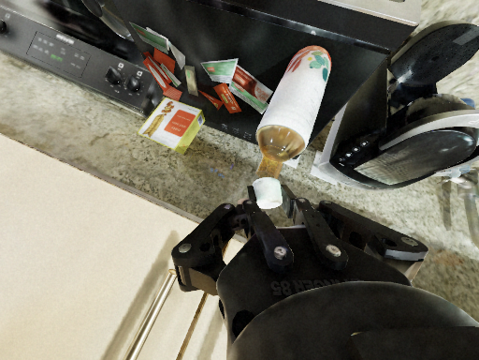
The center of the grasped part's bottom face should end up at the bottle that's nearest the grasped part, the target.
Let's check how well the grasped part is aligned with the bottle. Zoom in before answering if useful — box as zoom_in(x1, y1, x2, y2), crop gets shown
zoom_in(220, 150, 320, 250)
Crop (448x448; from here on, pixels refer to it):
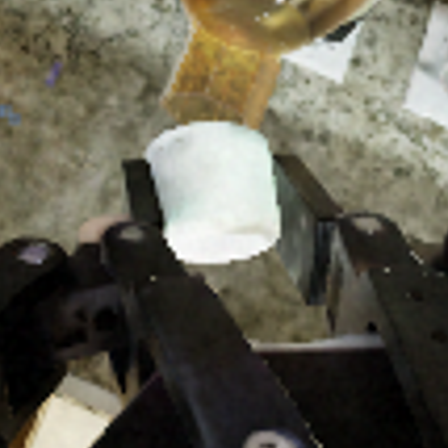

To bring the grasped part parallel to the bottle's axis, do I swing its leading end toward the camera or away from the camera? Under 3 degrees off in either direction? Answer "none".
toward

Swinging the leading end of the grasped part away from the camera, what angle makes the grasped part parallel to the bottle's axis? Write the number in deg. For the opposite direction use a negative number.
-12

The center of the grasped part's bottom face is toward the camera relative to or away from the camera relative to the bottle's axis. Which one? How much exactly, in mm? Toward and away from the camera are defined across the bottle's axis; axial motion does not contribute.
Hard to tell from this view: somewhere between 5.0 mm toward and 8.0 mm away. I'd look again from closer, or from another side.

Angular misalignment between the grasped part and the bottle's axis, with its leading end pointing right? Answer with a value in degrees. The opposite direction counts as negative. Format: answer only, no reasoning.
-22

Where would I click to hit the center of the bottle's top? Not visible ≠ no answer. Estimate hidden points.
(206, 118)

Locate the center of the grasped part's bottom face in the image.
(205, 153)

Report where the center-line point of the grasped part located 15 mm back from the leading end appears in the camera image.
(209, 205)

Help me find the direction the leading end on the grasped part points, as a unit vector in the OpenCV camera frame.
[0.02, -0.85, 0.52]

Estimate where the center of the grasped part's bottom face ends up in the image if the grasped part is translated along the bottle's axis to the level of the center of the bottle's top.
(216, 124)

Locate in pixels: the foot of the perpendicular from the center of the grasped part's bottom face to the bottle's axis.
(194, 146)

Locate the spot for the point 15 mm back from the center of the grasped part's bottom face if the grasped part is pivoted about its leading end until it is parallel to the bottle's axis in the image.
(185, 205)
